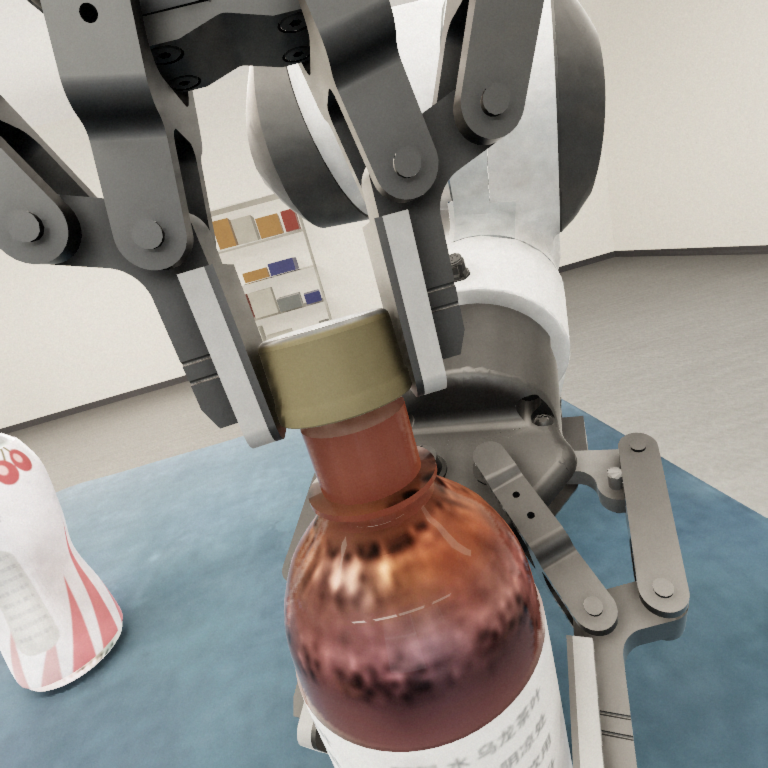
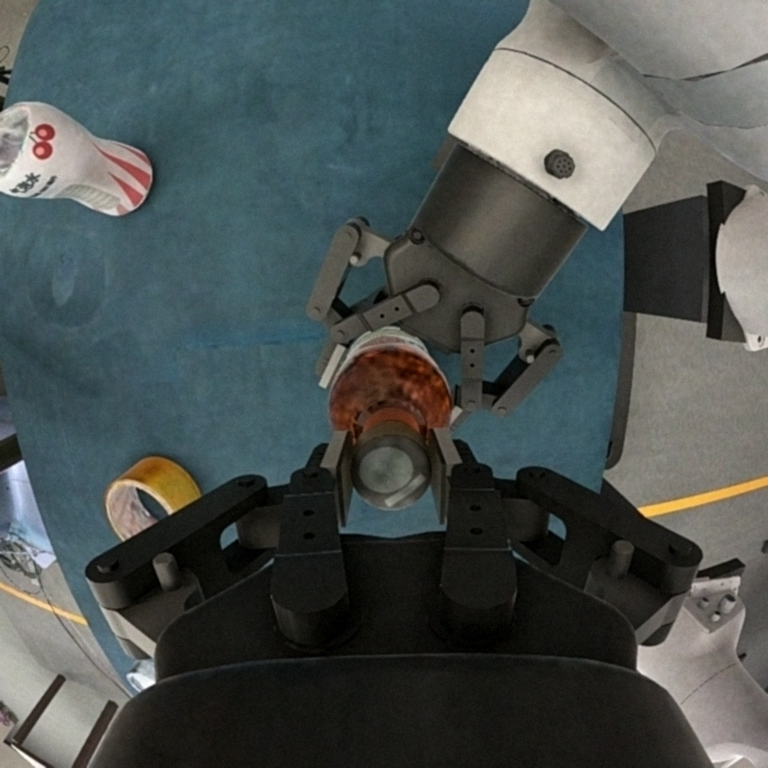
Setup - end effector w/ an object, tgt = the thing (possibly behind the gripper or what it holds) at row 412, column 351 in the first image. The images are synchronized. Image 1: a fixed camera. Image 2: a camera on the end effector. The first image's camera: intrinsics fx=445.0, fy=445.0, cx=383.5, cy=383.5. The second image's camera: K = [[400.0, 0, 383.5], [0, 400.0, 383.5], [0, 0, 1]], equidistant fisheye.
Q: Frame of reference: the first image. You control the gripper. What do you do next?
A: Tilt the object's back end 5° to the near side, pivoting on its leading end. Move the object 2 mm to the far side. Then slide it straight on.
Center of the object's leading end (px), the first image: x=346, y=402
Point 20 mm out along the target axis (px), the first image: x=326, y=330
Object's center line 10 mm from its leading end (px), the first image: x=333, y=359
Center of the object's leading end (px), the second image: x=390, y=458
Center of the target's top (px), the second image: x=391, y=449
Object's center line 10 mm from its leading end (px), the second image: x=391, y=466
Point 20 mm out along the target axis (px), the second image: x=392, y=470
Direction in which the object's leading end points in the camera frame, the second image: [0.00, -0.14, 0.99]
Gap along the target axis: 4 mm
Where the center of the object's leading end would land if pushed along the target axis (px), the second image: x=390, y=454
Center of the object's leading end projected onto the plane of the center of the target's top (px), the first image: x=350, y=416
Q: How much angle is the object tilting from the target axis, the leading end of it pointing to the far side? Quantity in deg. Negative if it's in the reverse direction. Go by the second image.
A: 5
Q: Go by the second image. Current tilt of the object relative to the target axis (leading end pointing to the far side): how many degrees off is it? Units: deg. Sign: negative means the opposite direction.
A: 5
